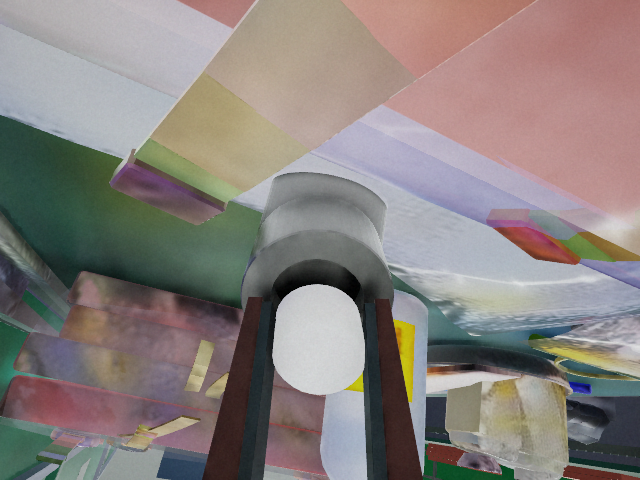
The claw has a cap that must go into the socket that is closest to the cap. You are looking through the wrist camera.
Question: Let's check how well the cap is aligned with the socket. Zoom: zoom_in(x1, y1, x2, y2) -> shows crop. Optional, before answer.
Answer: zoom_in(240, 220, 440, 420)
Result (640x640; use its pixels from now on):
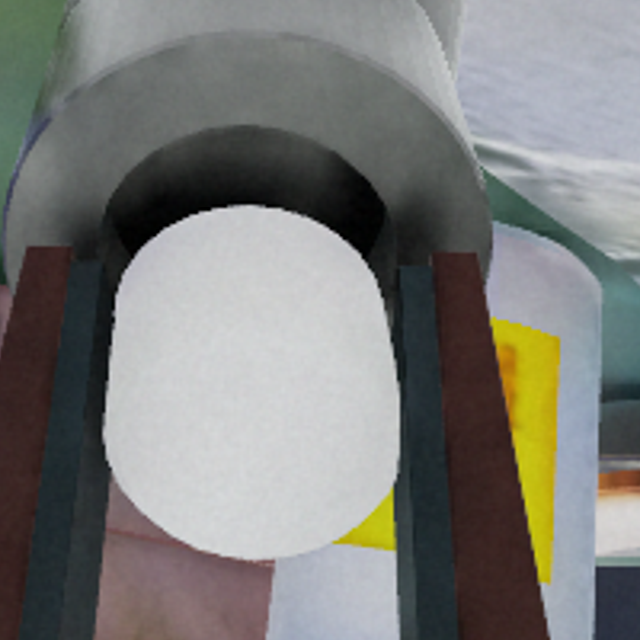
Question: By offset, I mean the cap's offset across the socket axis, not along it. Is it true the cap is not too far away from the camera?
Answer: No
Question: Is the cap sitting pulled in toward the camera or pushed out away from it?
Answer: Pushed out away from the camera, 6.8 mm.
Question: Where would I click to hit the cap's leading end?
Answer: (249, 323)
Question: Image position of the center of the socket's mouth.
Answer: (247, 257)
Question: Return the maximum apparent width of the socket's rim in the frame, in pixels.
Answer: 298 px
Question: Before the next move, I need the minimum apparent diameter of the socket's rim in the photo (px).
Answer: 249 px
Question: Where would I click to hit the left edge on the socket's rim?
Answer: (96, 256)
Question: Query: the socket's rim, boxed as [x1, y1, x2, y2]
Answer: [98, 126, 395, 375]
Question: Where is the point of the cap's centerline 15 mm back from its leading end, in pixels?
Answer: (245, 418)
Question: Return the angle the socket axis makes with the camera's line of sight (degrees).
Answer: 34°
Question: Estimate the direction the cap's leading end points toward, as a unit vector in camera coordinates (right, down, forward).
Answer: [0.02, -0.41, 0.91]
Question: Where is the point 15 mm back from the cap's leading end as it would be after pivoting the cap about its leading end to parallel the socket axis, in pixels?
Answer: (249, 421)
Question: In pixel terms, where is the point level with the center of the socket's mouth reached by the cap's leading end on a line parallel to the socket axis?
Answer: (249, 311)
